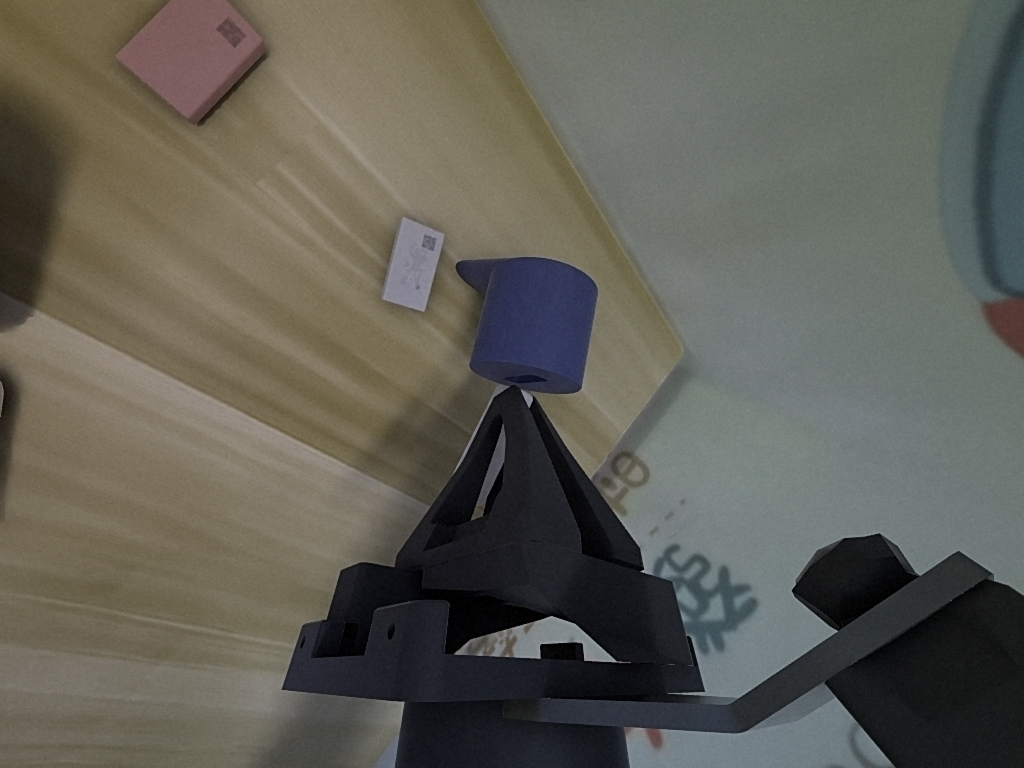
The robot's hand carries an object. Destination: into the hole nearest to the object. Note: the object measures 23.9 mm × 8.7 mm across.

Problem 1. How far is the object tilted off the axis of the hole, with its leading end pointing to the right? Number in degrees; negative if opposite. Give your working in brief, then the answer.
Leading end at x=515, y=389
10 mm back along its center line: x=506, y=408
If it were straight, that would be at x=511, y=410
The difference has a component of 5.2 px to the left
At about 2.17 px/mm, that's 5.2 / 2.17 = 2.4 mm
Its tail end leans asin(2.4 / 10) = 14° that way, so its leading end points to the right
So: +14

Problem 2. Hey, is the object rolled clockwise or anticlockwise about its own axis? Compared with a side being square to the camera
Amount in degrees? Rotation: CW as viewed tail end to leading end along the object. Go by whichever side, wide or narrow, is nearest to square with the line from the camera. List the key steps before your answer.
Across its leading end, its midline runs from x=509, y=385 to x=522, y=393
Square to the camera, that would run from x=507, y=385 to x=523, y=393
So it's rolled about 32° clockwise
So: 32° clockwise

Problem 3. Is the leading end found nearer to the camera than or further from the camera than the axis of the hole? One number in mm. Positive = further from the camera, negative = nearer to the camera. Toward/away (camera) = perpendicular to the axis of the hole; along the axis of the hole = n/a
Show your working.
Leading end at x=515, y=389, hole at x=524, y=379
Gap along the axis ≈ 4.8 mm
Pushed straight in, it lands at x=517, y=379
Its miss has a component of 1.6 px further from the camera
Scale that way ≈ 0.46 px/mm
Offset = 1.6 / 0.46 = 3.5 mm
So: +3.5
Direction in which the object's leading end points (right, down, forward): [0.43, -0.89, 0.15]
